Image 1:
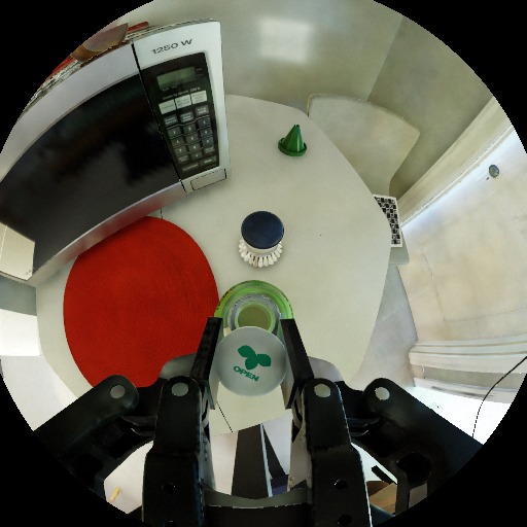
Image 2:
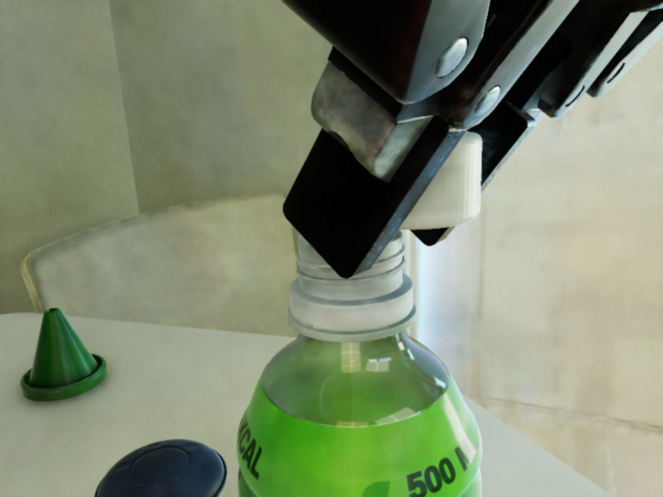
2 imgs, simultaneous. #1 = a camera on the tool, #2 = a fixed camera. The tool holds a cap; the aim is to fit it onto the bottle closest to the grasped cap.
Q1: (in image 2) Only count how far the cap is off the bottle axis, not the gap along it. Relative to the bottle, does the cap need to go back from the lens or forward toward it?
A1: Back from the lens, 11.9 mm.
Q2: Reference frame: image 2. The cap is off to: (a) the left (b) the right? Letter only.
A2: b
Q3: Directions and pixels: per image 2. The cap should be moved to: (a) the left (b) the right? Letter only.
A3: a
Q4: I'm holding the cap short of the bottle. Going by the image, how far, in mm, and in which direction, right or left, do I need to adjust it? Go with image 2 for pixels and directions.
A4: 13.3 mm, left
